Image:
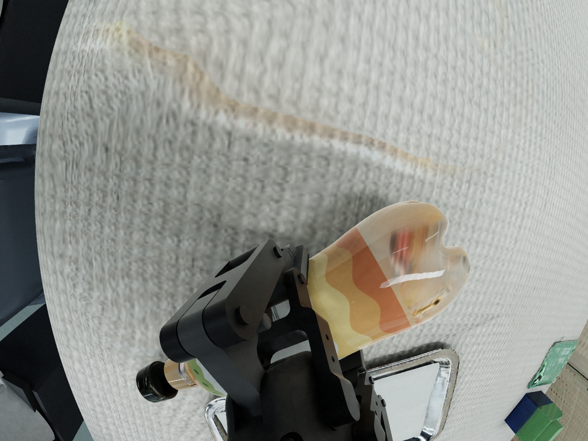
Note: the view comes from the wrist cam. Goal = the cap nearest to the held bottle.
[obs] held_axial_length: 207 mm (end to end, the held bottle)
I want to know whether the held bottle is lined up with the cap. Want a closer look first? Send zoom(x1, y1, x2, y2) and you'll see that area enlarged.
zoom(110, 340, 210, 440)
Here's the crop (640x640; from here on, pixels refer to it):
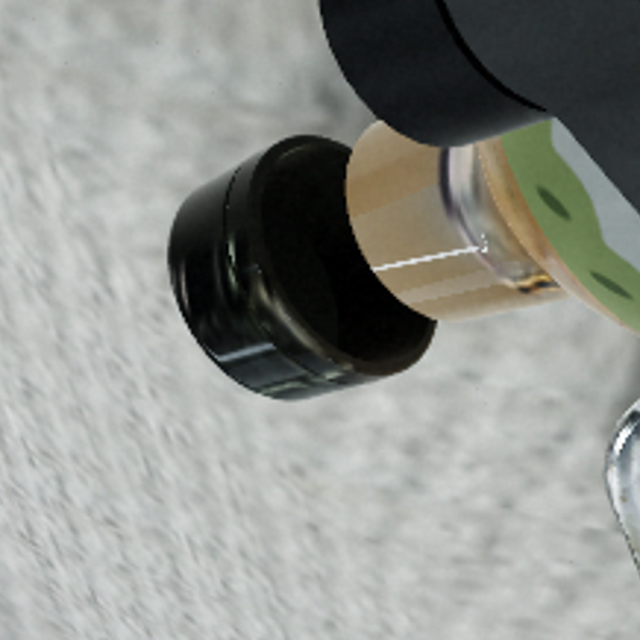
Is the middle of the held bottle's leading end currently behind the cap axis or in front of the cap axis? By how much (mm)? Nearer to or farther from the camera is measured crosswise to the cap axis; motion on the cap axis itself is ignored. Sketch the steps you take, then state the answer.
Leading end at [429, 218], cap at [349, 252]
Gap along the axis ≈ 12.6 mm
Pushed straight in, it lands at [358, 249]
Its miss has a component of 9.8 px away from the viewer
Scale that way ≈ 5.08 px/mm
Offset = 9.8 / 5.08 = 1.9 mm
So: behind, 1.9 mm
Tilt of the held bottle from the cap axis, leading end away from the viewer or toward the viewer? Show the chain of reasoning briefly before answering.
Leading end at [429, 218]
20 mm back along its center line: [545, 174]
If it were straight, that would be at [551, 163]
The difference has a component of 9.5 px toward the viewer
At about 4.77 px/mm, that's 9.5 / 4.77 = 2.0 mm
Its rear end leans asin(2.0 / 20) = 6° that way, so its leading end points away from the viewer
So: away
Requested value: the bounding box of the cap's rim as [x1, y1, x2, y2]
[261, 145, 432, 362]
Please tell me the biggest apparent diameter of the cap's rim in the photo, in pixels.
236 px
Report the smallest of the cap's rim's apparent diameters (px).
145 px
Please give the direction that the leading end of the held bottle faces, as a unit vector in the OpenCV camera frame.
[-0.85, 0.51, 0.15]
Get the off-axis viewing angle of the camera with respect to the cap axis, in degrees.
49°
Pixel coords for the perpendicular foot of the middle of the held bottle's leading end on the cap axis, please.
[420, 222]
